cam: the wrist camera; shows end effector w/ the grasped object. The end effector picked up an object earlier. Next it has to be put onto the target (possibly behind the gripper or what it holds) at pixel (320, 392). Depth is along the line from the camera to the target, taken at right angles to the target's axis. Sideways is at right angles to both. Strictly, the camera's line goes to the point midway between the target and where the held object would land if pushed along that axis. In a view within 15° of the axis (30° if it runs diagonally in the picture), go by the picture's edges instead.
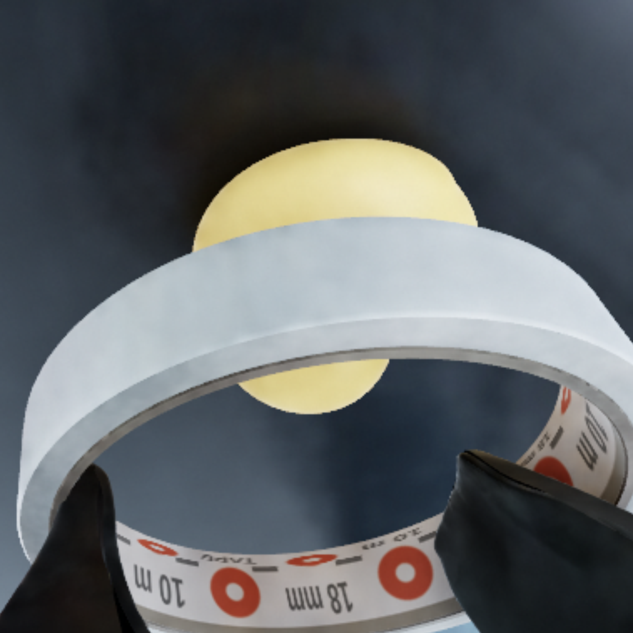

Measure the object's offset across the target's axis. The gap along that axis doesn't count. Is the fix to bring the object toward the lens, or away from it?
Toward the lens, 7 mm.
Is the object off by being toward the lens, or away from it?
Away from the lens, 7 mm.
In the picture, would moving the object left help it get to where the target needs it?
No
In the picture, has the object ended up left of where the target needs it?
Yes
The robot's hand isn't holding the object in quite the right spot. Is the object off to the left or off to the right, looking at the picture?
It's off to the left.
